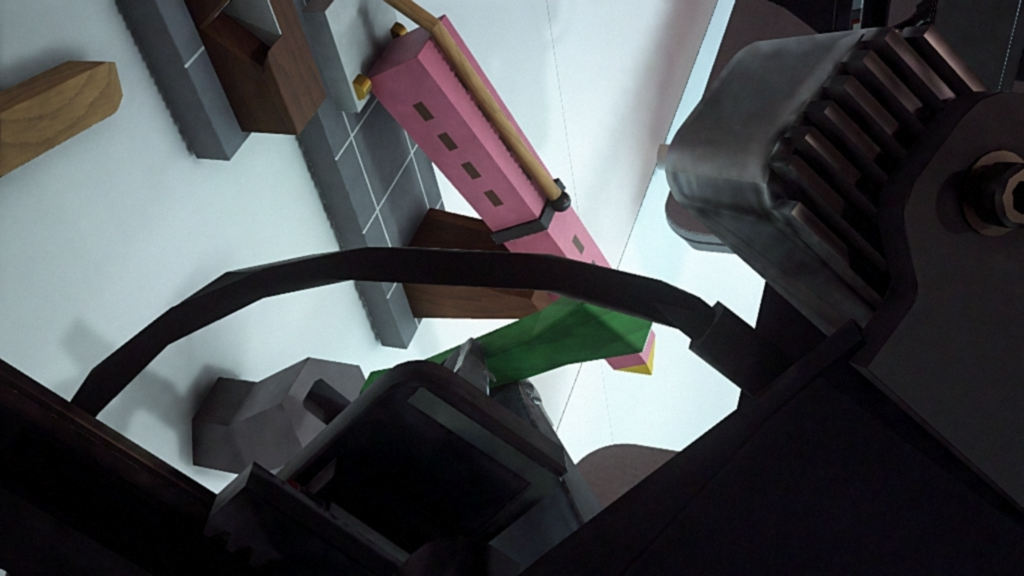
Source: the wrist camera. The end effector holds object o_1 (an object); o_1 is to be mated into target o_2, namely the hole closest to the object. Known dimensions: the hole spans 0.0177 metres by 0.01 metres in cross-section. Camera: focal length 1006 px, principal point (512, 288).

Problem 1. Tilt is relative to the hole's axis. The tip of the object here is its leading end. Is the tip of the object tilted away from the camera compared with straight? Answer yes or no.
yes

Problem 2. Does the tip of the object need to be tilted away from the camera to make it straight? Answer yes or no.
no

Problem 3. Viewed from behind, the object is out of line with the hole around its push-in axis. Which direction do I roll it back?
Clockwise

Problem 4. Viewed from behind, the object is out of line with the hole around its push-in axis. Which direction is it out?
Counterclockwise

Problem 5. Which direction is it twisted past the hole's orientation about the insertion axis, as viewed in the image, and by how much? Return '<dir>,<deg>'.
counterclockwise,3

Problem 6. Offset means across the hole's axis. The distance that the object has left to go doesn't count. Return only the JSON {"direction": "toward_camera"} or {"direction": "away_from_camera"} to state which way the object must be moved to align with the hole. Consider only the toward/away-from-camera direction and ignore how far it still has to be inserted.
{"direction": "away_from_camera"}

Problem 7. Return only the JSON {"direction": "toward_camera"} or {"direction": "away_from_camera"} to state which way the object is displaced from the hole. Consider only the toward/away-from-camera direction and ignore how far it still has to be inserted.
{"direction": "toward_camera"}

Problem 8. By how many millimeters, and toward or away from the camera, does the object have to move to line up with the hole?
5.1 mm away from the camera.

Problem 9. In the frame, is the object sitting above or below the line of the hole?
Below
